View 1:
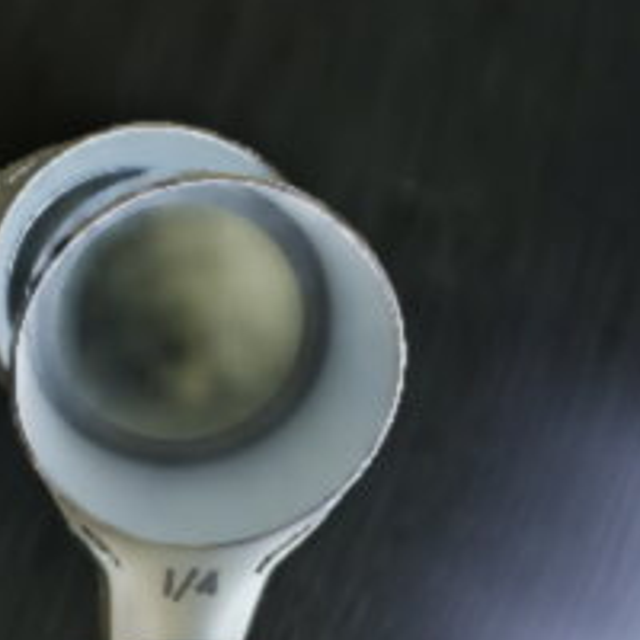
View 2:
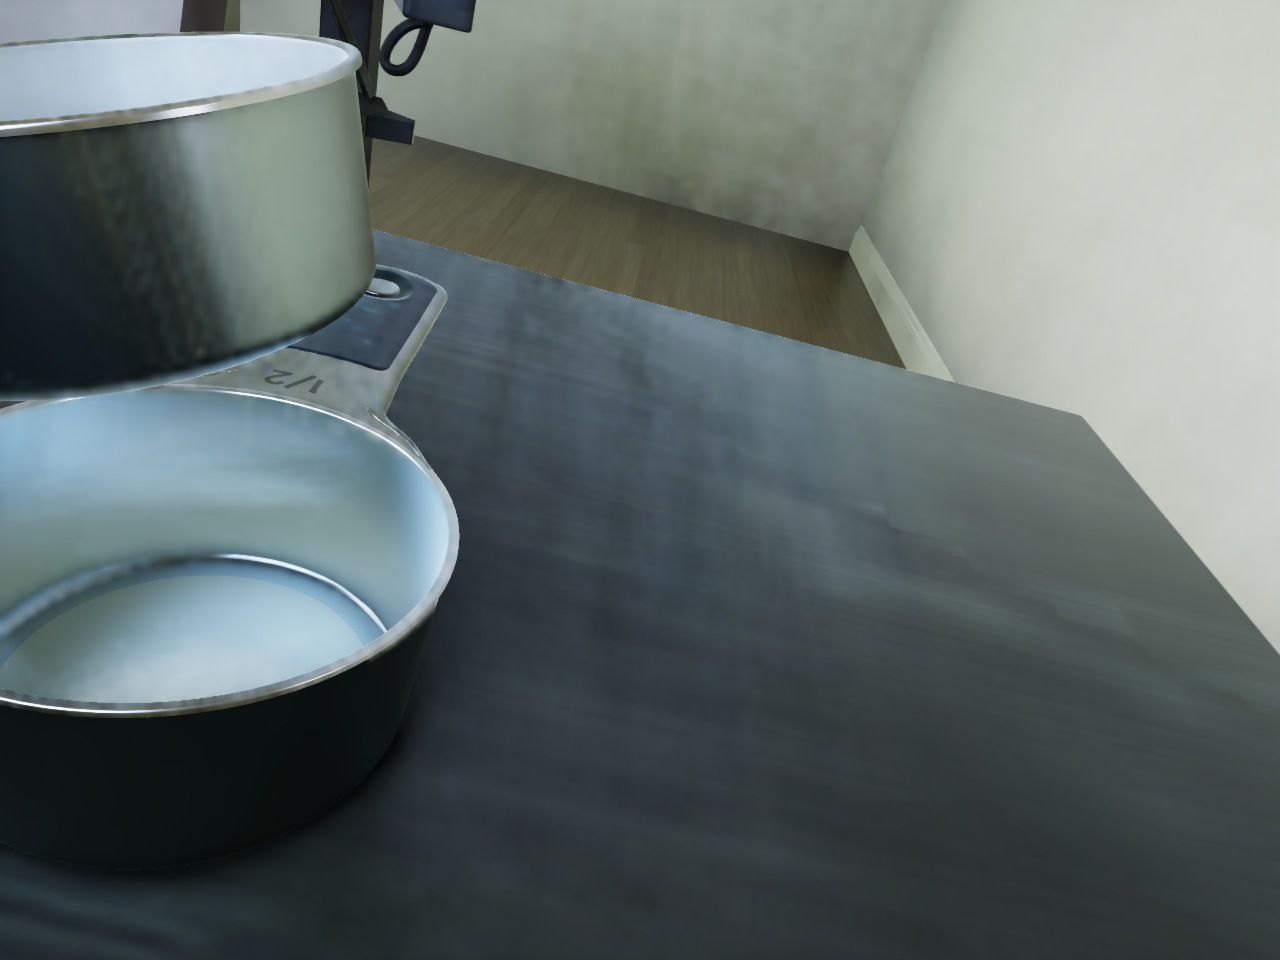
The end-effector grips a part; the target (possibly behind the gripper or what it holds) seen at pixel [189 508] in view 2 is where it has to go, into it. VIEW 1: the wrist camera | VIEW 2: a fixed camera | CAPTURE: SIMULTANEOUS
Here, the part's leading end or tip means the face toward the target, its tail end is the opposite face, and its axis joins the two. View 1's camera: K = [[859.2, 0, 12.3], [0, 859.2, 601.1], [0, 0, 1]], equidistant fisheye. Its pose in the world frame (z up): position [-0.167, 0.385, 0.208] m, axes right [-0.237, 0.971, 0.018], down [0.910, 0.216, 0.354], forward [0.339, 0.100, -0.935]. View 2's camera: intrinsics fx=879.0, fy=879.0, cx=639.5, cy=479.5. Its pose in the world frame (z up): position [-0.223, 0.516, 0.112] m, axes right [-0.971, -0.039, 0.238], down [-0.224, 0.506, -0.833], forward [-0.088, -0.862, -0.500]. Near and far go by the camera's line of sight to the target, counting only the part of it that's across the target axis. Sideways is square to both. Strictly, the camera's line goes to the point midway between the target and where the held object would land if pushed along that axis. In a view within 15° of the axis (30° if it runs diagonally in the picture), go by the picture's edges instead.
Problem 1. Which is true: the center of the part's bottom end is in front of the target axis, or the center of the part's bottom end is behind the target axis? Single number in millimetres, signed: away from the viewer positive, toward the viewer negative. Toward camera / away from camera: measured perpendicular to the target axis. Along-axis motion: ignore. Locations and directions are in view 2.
3.2
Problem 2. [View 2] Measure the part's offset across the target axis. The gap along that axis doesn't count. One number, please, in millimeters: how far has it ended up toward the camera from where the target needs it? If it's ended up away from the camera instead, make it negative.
-3.2 mm
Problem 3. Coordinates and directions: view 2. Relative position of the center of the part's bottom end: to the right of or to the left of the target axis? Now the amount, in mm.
left, 3.6 mm
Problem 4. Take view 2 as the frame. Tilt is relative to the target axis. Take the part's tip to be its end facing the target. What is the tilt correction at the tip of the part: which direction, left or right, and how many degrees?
Left, 14°
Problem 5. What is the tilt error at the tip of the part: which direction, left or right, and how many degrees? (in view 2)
Right, 14°
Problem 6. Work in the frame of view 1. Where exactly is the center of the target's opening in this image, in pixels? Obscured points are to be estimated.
[163, 298]
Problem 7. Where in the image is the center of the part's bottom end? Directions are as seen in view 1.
[181, 324]
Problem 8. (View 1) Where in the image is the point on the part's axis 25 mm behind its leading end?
[214, 376]
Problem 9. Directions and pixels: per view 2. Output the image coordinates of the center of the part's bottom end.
[150, 301]
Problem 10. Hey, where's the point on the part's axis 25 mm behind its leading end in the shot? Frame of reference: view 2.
[73, 76]
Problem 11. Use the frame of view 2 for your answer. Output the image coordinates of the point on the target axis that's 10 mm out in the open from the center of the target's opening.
[188, 446]
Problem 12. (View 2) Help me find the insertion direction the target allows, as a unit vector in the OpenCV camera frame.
[-0.24, 0.83, 0.50]
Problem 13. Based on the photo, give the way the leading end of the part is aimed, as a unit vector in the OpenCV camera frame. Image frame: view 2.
[0.02, 0.83, 0.55]
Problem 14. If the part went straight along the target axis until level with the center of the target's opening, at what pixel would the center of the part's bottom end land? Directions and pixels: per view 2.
[159, 496]
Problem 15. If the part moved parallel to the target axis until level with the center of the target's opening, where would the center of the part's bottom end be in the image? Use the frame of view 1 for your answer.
[152, 318]
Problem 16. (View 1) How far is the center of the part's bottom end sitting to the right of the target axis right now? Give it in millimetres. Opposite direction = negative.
-2.3
